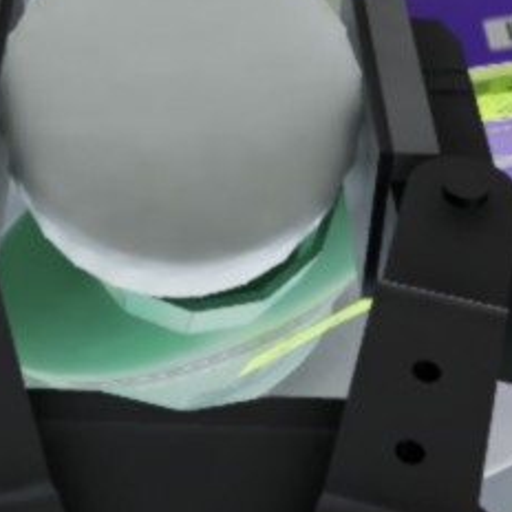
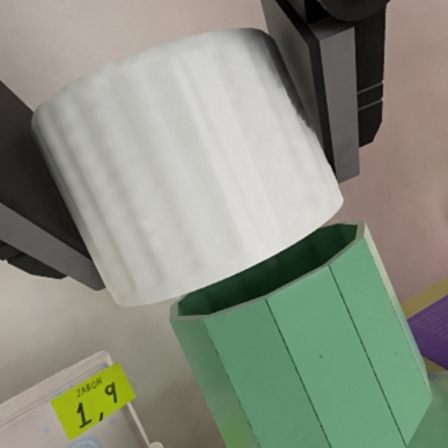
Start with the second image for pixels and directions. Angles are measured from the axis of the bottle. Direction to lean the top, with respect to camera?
Away from the camera.
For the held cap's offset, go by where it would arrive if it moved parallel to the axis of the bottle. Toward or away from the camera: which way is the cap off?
Away from the camera
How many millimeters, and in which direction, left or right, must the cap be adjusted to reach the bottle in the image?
4.2 mm, right
